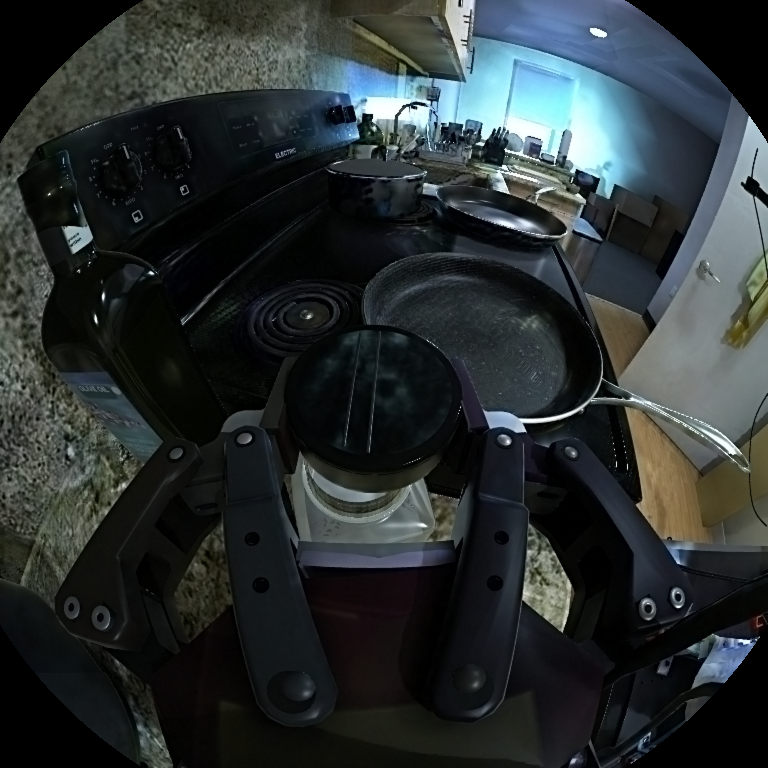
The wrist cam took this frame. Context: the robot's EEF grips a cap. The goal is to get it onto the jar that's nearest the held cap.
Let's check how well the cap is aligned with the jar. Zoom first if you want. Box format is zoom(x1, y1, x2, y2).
zoom(210, 270, 510, 570)
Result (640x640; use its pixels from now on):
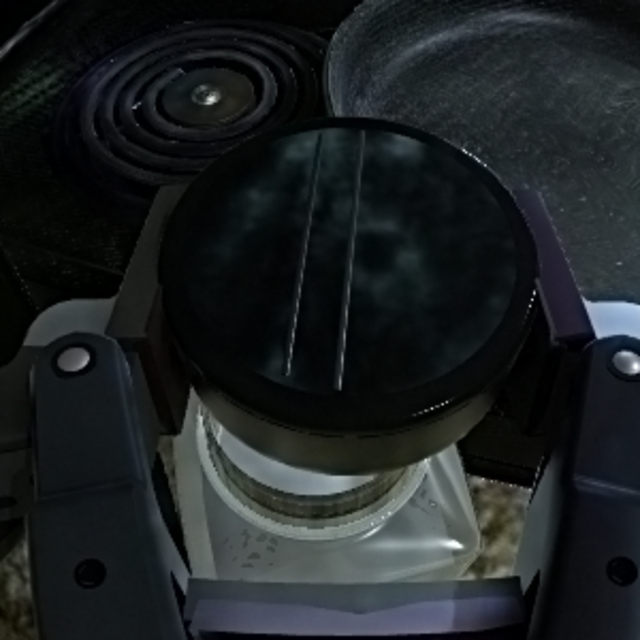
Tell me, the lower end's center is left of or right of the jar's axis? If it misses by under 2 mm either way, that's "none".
Right
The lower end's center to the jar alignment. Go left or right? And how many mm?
Left, 6 mm
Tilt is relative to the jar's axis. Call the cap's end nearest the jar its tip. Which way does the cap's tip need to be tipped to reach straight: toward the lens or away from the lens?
Toward the lens, by 2°.
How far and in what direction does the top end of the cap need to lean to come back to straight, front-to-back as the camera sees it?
2° away from the camera
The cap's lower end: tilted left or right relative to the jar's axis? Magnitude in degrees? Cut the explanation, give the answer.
0°
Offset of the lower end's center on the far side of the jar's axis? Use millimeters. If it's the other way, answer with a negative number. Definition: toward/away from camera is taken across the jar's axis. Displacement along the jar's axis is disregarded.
-4
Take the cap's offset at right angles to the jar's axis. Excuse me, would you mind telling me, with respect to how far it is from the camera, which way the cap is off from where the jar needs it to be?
Too near the camera
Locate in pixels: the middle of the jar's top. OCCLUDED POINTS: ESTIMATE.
x=313, y=392
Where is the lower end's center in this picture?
x=347, y=315
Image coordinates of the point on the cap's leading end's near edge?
x=350, y=477
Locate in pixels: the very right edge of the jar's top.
x=428, y=392
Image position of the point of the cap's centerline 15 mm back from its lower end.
x=349, y=261
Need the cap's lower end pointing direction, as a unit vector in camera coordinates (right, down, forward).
[-0.05, 0.61, 0.79]
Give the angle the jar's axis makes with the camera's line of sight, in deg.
27°
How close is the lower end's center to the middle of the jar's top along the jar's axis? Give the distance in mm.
36 mm
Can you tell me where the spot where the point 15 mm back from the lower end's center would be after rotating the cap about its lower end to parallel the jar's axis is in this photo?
x=350, y=258
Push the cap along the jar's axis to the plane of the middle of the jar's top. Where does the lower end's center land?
x=342, y=411
